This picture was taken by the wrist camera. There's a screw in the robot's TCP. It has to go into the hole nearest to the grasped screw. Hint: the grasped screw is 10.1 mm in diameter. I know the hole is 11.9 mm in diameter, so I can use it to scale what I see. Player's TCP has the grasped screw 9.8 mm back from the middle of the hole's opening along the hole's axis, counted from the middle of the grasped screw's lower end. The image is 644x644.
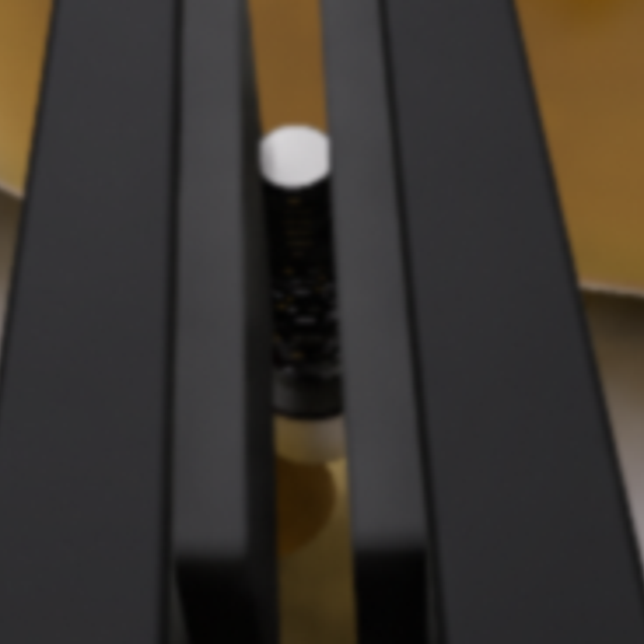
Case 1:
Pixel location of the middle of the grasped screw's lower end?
(314, 402)

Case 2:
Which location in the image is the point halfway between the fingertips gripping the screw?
(289, 65)

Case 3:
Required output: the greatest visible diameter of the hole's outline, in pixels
163

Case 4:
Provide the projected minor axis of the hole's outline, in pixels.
124

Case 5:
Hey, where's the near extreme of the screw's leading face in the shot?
(322, 468)

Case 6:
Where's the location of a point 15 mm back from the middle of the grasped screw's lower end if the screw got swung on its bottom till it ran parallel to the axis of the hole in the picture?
(296, 227)

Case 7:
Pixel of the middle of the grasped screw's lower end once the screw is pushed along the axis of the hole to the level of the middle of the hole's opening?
(325, 507)

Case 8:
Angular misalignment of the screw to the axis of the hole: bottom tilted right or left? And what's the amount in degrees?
0.4° left

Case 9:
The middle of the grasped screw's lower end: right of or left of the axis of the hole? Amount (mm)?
5.0 mm right

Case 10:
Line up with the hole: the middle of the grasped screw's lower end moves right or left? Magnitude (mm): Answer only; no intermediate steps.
5.0 mm left

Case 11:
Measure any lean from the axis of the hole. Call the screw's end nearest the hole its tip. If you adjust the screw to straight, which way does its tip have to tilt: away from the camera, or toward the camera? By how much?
Toward the camera, 14.5 degrees

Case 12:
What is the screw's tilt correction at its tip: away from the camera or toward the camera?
The tip needs 14.5° toward the camera.

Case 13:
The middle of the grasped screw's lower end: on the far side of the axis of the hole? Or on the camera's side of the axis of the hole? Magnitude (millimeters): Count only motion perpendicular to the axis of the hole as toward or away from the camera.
1.9 mm to the camera's side

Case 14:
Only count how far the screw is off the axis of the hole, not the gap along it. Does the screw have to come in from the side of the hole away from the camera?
No
